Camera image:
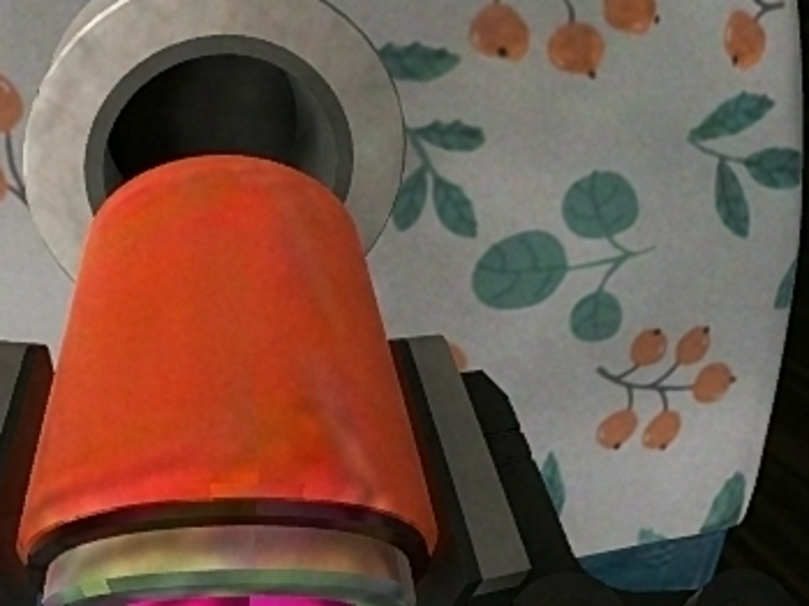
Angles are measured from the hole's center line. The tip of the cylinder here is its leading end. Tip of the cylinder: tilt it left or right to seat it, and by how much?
Left by 12°

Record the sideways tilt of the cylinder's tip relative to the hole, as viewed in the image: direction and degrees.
Right, 12°

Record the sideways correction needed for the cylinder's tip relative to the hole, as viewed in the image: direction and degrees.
Left, 12°

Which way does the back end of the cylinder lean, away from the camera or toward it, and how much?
Away from the camera, 11 degrees.

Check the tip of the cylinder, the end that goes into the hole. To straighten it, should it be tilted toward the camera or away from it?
Away from it

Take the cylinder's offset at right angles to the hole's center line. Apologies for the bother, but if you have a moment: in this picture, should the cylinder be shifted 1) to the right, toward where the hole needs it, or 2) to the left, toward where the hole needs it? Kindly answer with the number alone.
1

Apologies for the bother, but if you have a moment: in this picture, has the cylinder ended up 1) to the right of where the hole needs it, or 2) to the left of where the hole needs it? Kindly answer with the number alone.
2

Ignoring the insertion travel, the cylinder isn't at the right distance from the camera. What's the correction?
Bring it closer to the camera.

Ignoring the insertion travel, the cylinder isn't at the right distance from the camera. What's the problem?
It's too far from the camera.
